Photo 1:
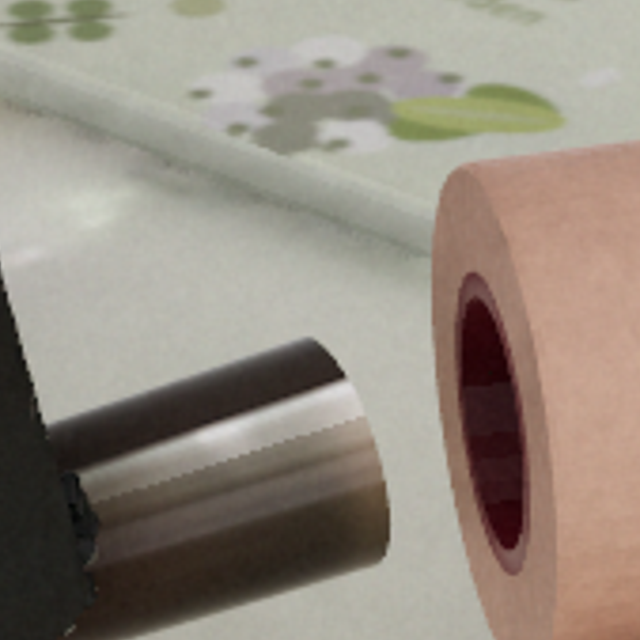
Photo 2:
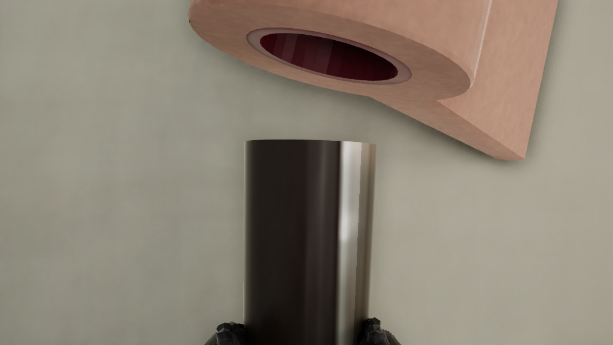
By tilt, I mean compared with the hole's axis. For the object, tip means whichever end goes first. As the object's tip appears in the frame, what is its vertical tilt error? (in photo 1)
Tip tilted up
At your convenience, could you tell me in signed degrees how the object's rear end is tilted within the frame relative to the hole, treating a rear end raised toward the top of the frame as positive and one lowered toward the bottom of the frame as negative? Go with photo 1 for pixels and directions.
-9°
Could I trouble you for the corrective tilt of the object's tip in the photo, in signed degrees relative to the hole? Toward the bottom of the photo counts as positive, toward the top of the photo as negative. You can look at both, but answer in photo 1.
+9°
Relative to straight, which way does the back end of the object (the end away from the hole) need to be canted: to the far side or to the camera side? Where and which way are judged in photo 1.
Far side
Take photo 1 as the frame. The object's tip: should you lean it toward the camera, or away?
toward
